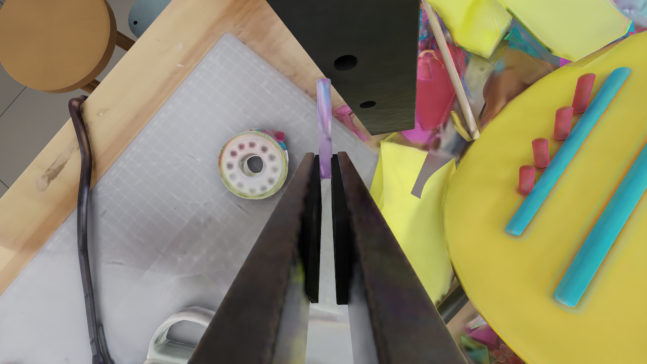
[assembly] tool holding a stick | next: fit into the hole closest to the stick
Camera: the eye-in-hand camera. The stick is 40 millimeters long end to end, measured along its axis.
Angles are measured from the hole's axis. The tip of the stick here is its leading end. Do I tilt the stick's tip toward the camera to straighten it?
No.
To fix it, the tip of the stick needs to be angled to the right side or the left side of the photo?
It needs to be angled to the left side.
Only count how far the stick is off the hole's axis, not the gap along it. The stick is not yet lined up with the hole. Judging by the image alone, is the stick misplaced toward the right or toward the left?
Toward the left
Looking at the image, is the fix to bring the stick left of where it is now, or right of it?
The fix is to bring it right.
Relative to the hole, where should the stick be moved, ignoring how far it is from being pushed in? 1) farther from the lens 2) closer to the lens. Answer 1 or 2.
2
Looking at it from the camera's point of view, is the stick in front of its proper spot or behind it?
behind
